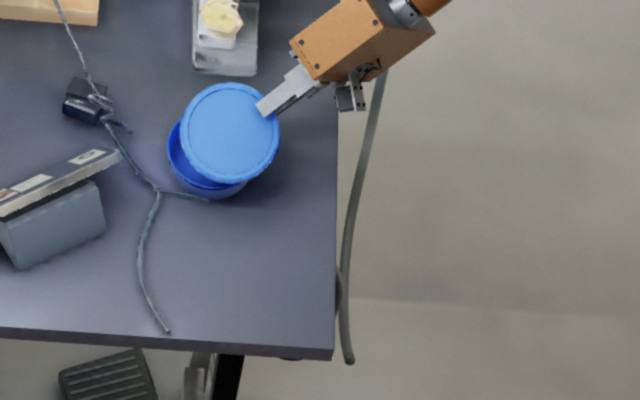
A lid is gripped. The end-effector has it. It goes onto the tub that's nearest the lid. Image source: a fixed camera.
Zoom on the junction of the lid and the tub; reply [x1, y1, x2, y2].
[110, 40, 310, 240]
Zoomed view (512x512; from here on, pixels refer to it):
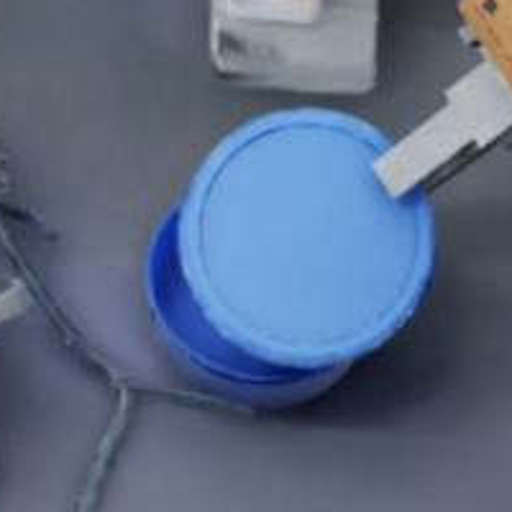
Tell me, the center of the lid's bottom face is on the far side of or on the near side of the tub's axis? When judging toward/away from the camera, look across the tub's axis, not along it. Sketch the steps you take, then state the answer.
Lower end at [306, 240], tub at [264, 274]
Gap along the axis ≈ 23.0 mm
Pushed straight on, it lands at [301, 272]
Its miss has a component of 7.5 px to the far side
Scale that way ≈ 2.3 px/mm
Offset = 7.5 / 2.3 = 3.3 mm
Answer: Far side
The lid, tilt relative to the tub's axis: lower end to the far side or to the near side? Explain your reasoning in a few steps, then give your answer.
If it were straight, the lid would be seen about 32° from end-on
It's seen about 21° from end-on
Its rear end leans 32 - 21 = 11° to the near side, so its lower end points to the far side
Answer: Far side
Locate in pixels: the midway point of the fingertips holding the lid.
[397, 180]
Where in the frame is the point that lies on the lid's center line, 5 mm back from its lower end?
[307, 236]
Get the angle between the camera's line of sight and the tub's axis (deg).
31
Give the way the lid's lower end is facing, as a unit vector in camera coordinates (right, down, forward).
[-0.12, 0.32, 0.94]
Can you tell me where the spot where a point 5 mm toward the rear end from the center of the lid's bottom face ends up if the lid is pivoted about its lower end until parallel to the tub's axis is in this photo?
[307, 233]
